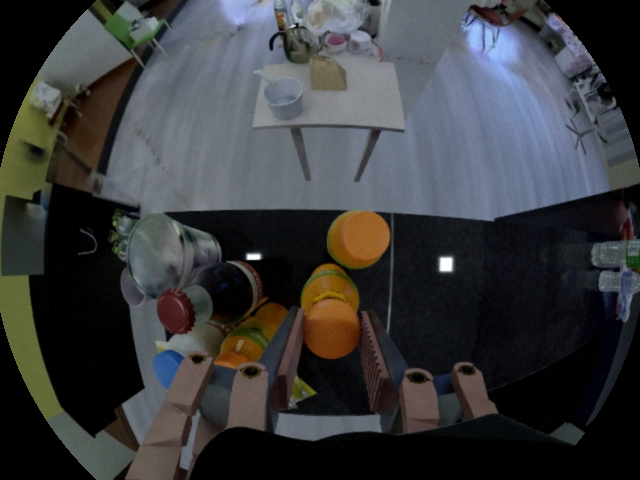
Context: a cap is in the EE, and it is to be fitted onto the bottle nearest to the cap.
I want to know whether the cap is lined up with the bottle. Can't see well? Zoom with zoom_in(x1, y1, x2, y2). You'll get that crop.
zoom_in(290, 280, 390, 380)
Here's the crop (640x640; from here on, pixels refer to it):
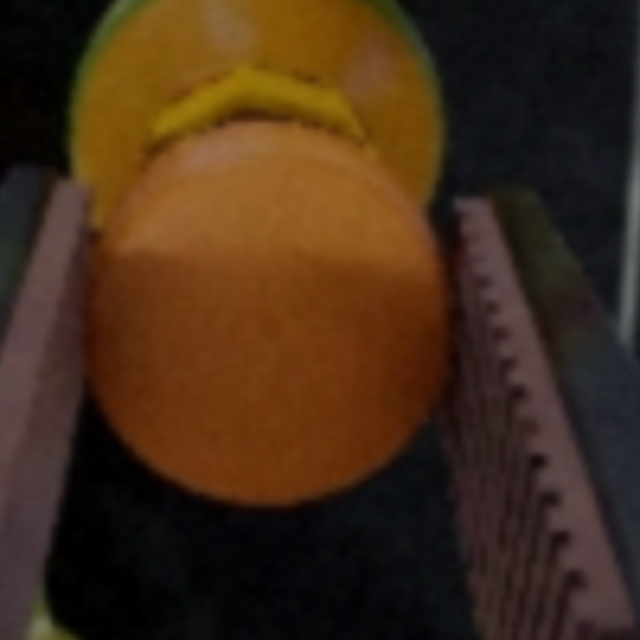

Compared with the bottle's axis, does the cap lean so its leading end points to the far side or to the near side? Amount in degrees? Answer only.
6.4° to the far side

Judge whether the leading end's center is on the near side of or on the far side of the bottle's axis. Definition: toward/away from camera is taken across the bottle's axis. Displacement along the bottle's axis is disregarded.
Far side

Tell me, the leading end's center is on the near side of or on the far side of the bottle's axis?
Far side
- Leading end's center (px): [264, 292]
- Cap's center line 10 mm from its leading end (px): [266, 317]
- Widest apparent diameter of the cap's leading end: 351 px
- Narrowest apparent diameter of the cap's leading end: 333 px
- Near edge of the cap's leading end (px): [255, 121]
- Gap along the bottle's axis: 9.0 mm
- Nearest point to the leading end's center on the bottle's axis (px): [263, 251]
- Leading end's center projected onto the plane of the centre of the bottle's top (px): [263, 263]
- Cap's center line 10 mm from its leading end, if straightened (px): [266, 329]
